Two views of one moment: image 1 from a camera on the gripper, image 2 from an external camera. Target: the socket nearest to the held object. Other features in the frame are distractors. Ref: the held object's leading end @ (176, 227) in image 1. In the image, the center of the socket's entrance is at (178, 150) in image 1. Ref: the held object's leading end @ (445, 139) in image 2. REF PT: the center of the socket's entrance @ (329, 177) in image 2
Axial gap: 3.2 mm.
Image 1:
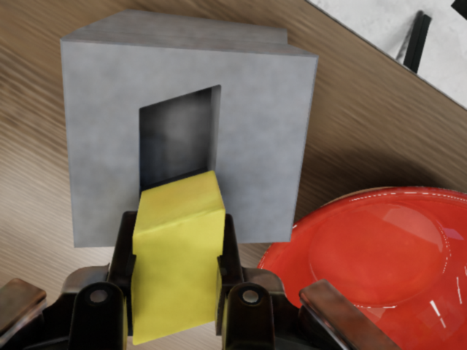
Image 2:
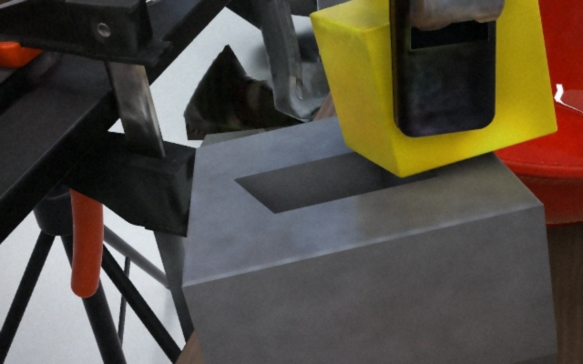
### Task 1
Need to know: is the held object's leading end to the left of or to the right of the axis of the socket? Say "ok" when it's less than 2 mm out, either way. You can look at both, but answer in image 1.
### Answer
left
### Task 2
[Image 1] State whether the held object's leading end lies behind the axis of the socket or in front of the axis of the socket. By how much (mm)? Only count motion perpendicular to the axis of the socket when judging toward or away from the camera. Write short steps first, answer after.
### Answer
Image 1: leading end at (176, 227), socket at (178, 150)
Image 2: leading end at (445, 139), socket at (329, 177)
Let g be the gap along the axis, d the offset away from image 1's camera, and s the offset to the right in image 1
s ≈ -5.2 mm
In image 1 it looks 29.3 mm out along the axis: 0.34 g + 0.94 d + 0.04 s = 29.3
In image 2 it looks 3.5 mm out along the axis: 0.92 g + 0.08 d + 0.37 s = 3.5
Solving: g = 3.3 mm, d = 30.2 mm
=> behind, 30.2 mm
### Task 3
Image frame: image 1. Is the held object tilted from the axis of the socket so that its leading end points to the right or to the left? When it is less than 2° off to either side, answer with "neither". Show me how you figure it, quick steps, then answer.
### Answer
Leading end at (176, 227)
30 mm back along its center line: (175, 268)
If it were straight, that would be at (182, 273)
The difference has a component of 5.9 px to the left
At about 3.12 px/mm, that's 5.9 / 3.12 = 1.9 mm
Its rear end leans asin(1.9 / 30) = 4° that way, so its leading end points to the right
=> right
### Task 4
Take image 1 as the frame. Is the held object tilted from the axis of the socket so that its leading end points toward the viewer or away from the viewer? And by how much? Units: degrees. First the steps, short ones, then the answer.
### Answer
Leading end at (176, 227)
30 mm back along its center line: (175, 268)
If it were straight, that would be at (182, 273)
The difference has a component of 6.5 px toward the viewer
At about 2.56 px/mm, that's 6.5 / 2.56 = 2.5 mm
Its rear end leans asin(2.5 / 30) = 5° that way, so its leading end points away from the viewer
=> away, 5°
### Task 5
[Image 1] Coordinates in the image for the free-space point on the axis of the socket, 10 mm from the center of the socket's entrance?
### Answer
(180, 160)
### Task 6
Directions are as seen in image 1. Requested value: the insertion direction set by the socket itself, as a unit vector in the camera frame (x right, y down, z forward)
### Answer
[-0.18, -0.39, 0.90]
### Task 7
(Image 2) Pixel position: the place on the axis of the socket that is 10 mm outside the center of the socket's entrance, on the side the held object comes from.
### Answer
(322, 141)
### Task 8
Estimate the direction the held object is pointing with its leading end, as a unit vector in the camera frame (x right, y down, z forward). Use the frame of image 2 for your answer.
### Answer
[0.27, 0.85, 0.45]
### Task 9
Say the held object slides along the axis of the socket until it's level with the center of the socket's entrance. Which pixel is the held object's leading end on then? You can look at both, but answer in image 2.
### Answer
(447, 150)
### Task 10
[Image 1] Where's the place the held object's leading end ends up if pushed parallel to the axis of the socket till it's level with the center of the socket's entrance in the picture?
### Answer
(176, 223)
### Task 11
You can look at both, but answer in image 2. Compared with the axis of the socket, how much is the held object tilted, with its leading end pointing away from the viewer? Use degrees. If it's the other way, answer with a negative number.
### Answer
5
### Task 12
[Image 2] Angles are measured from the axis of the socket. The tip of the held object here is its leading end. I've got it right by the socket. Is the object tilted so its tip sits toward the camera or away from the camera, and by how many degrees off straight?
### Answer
Tip away from the camera, 5°
